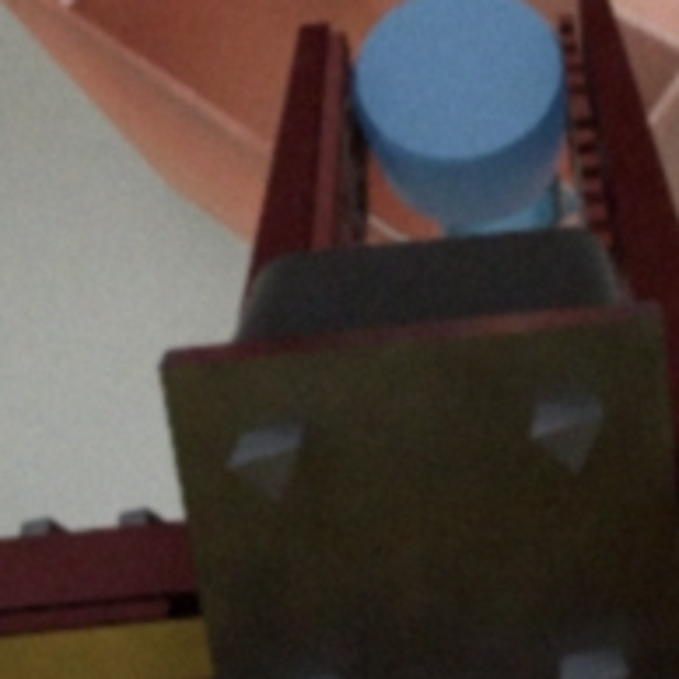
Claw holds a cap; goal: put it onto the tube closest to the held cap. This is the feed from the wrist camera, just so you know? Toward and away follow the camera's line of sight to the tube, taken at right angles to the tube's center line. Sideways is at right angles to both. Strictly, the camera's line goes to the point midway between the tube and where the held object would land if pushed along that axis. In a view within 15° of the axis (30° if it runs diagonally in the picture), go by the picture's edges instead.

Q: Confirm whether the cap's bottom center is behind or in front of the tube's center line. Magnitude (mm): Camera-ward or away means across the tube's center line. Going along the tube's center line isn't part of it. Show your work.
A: Bottom at (471,147), tube at (500,203)
Gap along the axis ≈ 24.7 mm
Pushed straight on, it lands at (503,219)
Its miss has a component of 16.1 px toward the viewer
Scale that way ≈ 5.75 px/mm
Offset = 16.1 / 5.75 = 2.8 mm
Final answer: 2.8 mm in front

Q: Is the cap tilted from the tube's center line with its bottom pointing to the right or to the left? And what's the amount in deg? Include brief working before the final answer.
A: Bottom at (471,147)
20 mm back along its center line: (459,71)
If it were straight, that would be at (440,75)
The difference has a component of 19.0 px to the right
At about 7.86 px/mm, that's 19.0 / 7.86 = 2.4 mm
Its rear end leans asin(2.4 / 20) = 7° that way, so its bottom points to the left
Final answer: 7° left

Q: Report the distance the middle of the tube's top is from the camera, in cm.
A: 20.2 cm
